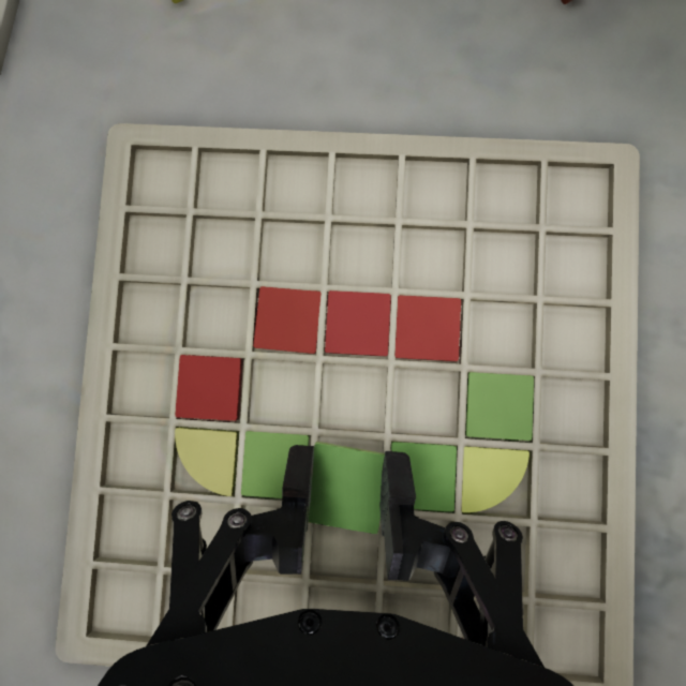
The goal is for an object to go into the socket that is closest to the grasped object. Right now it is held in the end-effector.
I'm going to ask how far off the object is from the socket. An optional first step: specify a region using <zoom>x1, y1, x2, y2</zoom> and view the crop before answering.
<zoom>260, 380, 430, 550</zoom>
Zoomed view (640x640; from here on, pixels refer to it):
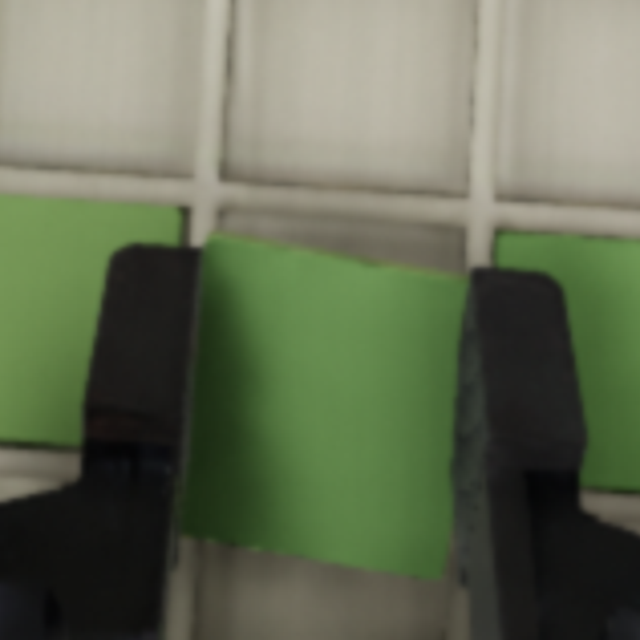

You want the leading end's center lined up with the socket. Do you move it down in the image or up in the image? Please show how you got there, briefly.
Leading end at (322,396), socket at (334,344)
Gap along the axis ≈ 25.5 mm
Pushed straight in, it lands at (329,329)
Its miss has a component of 14.7 px up in the image
Scale that way ≈ 9.62 px/mm
Offset = 14.7 / 9.62 = 1.5 mm
Answer: Down

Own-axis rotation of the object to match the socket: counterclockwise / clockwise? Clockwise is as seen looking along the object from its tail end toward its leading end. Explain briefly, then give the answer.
Across its leading end, its midline runs from (180,371) to (463,422)
Matched to the socket, that would run from (178,389) to (465,404)
So it's rolled about 7° clockwise
Answer: Counterclockwise

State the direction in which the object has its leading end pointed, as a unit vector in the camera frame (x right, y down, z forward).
[-0.03, 0.07, 1.00]
